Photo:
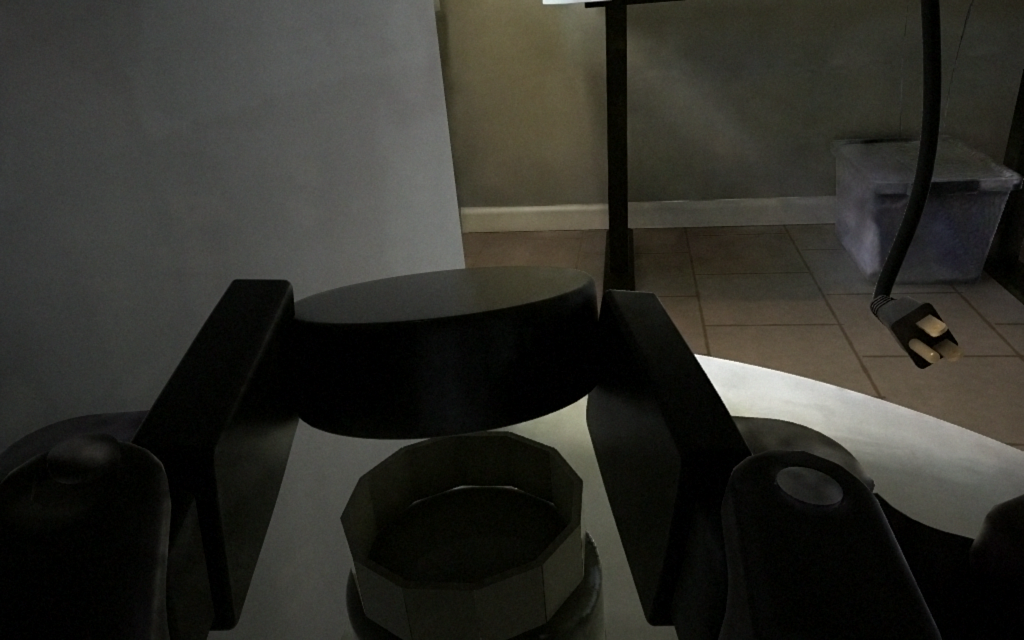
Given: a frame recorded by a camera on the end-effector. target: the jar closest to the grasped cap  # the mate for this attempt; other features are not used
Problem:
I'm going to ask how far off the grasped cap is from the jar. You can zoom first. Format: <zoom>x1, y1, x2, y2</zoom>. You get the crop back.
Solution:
<zoom>250, 180, 710, 640</zoom>
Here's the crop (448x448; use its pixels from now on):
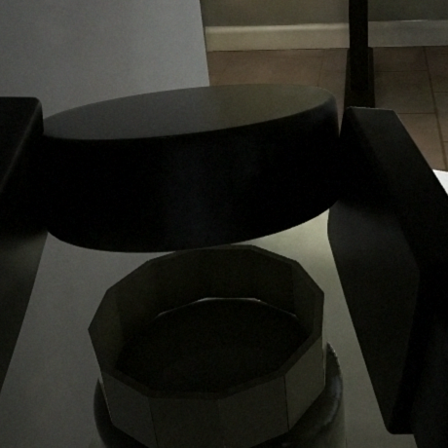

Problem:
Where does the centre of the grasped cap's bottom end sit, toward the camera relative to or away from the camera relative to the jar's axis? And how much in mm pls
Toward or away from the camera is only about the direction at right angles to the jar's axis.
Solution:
0.1 mm toward

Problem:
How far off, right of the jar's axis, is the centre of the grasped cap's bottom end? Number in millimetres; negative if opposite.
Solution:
+0.4

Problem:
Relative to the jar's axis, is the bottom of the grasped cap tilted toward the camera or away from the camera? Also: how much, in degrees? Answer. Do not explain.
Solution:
14 degrees toward

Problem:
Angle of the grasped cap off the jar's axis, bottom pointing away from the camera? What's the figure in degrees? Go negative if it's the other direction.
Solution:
-14

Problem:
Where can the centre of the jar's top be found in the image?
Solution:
(207, 310)

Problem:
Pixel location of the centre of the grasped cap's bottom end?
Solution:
(195, 200)

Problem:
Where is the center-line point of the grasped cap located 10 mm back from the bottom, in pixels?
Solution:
(187, 135)

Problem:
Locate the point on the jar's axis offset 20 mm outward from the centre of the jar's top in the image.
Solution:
(192, 205)

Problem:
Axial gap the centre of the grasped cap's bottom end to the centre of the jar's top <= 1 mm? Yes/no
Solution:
no

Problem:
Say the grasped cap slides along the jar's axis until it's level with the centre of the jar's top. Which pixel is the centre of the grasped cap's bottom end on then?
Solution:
(209, 310)

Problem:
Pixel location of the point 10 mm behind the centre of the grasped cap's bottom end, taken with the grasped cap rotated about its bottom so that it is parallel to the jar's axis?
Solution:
(187, 141)

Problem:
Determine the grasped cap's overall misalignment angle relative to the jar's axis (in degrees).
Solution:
14
